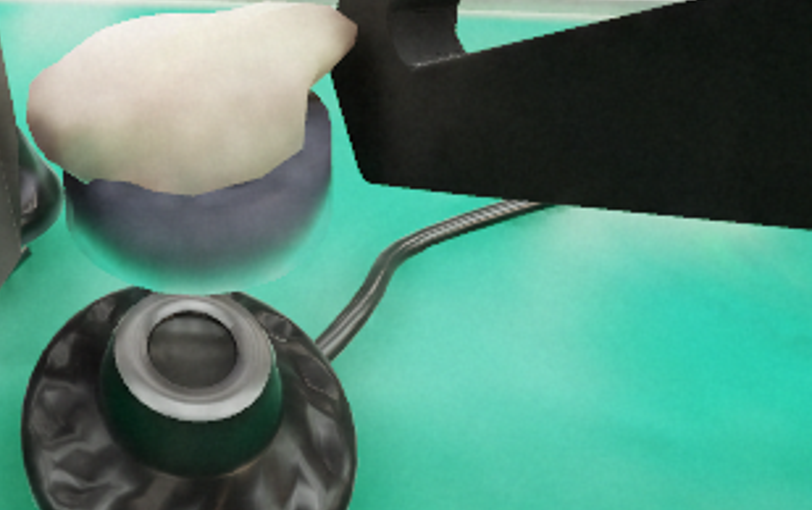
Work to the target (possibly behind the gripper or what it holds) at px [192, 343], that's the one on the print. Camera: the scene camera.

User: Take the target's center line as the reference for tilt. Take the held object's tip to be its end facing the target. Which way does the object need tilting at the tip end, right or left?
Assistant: Left
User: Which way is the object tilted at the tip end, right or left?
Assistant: Right
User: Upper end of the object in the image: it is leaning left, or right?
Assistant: left
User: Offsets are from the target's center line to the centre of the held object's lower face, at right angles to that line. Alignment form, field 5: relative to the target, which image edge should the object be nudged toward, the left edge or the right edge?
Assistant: Right edge
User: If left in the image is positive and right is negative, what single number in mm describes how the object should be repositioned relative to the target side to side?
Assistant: -1 mm
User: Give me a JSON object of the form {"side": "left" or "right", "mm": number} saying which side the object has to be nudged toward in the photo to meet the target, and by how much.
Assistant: {"side": "right", "mm": 1}
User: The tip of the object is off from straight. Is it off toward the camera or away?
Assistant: toward
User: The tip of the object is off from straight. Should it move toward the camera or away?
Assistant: away
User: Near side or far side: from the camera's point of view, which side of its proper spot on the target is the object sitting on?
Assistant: Near side
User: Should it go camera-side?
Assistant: No.
